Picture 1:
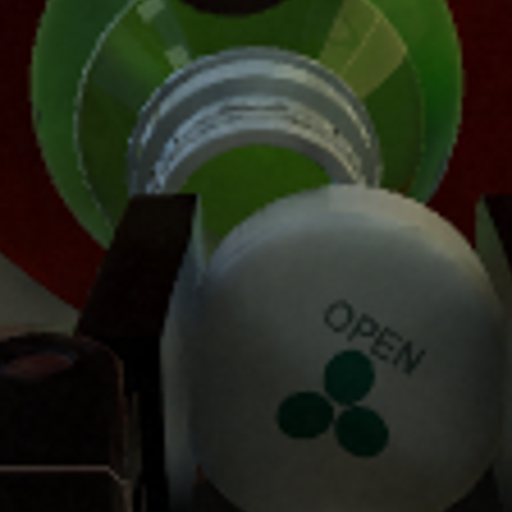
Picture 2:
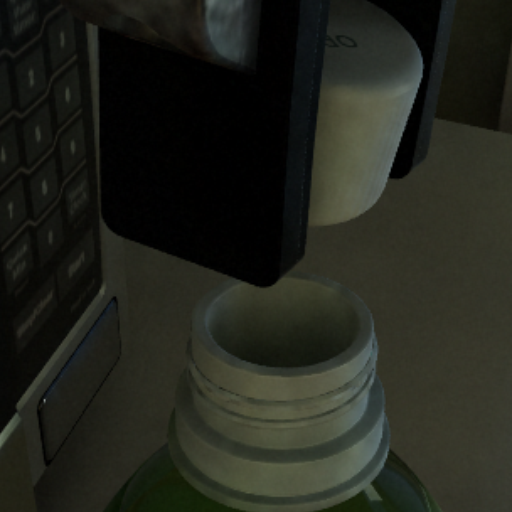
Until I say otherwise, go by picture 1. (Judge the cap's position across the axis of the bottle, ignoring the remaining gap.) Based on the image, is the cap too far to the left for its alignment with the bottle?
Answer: No
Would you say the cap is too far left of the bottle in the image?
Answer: No
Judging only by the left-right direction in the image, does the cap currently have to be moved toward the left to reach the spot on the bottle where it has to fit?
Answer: Yes
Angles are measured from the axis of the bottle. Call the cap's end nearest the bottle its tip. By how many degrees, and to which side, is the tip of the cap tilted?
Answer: 3° to the right
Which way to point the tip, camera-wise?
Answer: Toward the camera.
